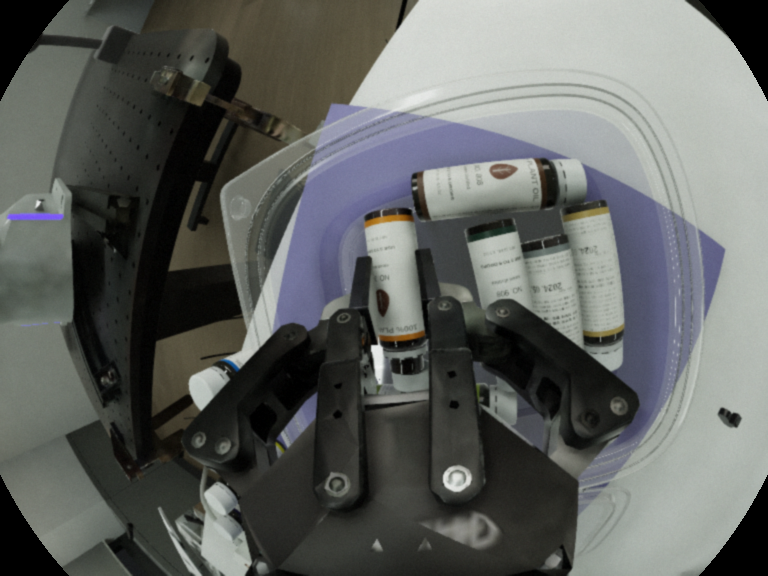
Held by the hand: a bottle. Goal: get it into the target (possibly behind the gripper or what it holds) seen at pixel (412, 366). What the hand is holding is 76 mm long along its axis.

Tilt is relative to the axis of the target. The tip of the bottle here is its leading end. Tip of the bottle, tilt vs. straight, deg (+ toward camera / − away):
4.6°

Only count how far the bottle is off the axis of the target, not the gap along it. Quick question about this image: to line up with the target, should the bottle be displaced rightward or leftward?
It should be displaced rightward.

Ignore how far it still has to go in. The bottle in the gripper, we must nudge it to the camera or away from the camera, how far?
Away from the camera, 6 mm.

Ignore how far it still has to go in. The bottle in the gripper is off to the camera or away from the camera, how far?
To the camera, 6 mm.
